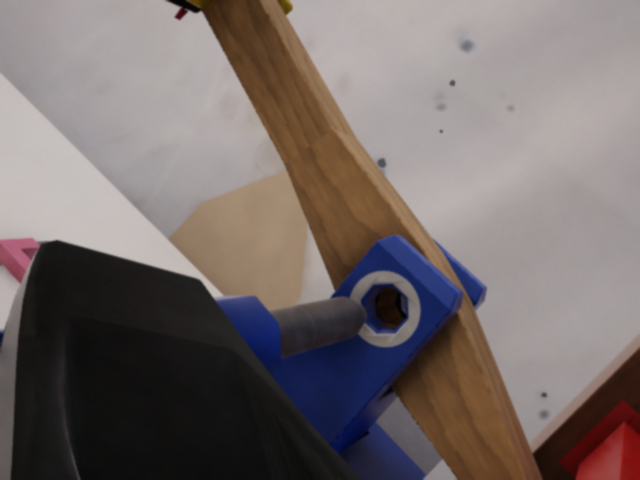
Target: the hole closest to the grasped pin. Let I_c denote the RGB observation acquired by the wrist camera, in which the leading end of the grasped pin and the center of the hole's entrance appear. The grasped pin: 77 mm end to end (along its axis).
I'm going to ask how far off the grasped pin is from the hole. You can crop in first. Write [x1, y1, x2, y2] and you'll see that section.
[260, 210, 430, 380]
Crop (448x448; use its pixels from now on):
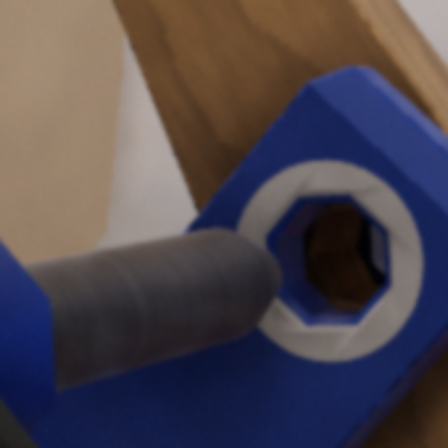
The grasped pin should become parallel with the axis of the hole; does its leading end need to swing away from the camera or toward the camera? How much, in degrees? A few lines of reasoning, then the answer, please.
Leading end at (255, 276)
20 mm back along its center line: (99, 313)
If it were straight, that would be at (134, 304)
The difference has a component of 37.5 px away from the camera
At about 13.95 px/mm, that's 37.5 / 13.95 = 2.7 mm
Its tail end leans asin(2.7 / 20) = 8° that way, so its leading end points toward the camera
=> 8° away
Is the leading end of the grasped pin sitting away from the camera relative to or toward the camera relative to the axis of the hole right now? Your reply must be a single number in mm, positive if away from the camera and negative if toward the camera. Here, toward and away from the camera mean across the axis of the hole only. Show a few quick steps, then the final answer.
Leading end at (255, 276), hole at (326, 260)
Gap along the axis ≈ 5.0 mm
Pushed straight in, it lands at (281, 270)
Its miss has a component of 46.7 px away from the camera
Scale that way ≈ 12.4 px/mm
Offset = 46.7 / 12.4 = 3.8 mm
=> +3.8
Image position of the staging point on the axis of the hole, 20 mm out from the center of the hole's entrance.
(219, 285)
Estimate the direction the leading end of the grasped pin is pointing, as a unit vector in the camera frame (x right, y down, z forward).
[0.54, -0.03, 0.84]
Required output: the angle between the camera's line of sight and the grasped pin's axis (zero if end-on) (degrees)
31
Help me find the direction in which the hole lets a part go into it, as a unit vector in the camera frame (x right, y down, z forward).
[0.43, 0.01, 0.90]
